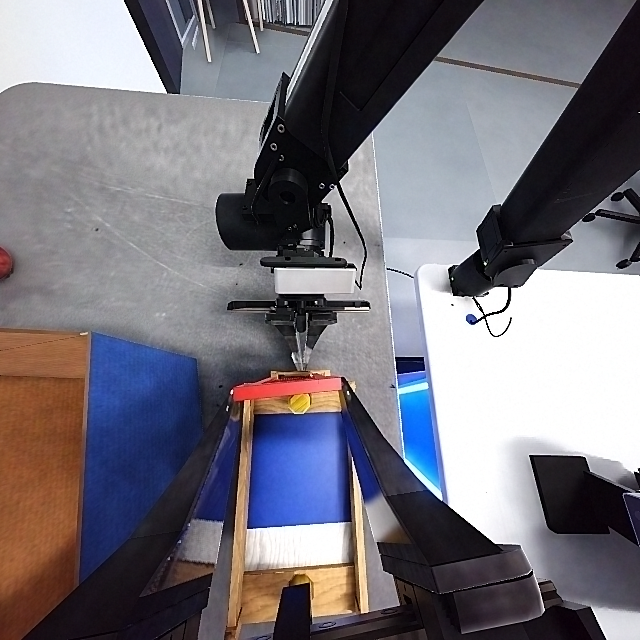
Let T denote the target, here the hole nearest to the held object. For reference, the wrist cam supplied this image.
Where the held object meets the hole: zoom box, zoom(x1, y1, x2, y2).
zoom(240, 320, 340, 420)
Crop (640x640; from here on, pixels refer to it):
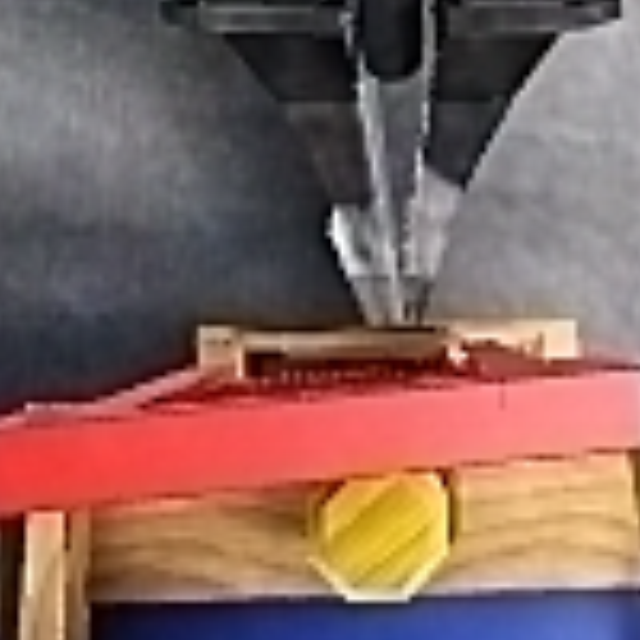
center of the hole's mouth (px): (388, 368)
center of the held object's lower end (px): (345, 375)
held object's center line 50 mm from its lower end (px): (334, 397)
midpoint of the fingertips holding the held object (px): (319, 441)
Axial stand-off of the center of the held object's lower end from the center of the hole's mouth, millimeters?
Unclear from nearly end-on: about 0 to 16 mm. A look from the side would help.
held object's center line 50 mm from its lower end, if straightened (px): (325, 360)
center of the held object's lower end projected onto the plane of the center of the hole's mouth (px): (348, 377)
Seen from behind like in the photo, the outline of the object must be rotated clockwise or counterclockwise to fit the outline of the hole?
clockwise
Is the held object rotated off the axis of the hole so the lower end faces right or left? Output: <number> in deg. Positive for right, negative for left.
-1
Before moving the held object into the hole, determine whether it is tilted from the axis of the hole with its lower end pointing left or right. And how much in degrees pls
left, 1°
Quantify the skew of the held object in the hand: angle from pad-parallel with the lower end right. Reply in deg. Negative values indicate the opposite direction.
-1
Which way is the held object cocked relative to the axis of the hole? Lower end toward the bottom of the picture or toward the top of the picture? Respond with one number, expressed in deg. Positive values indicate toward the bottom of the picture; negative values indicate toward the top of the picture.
-5
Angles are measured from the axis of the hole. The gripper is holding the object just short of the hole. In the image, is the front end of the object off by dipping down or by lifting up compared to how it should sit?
up
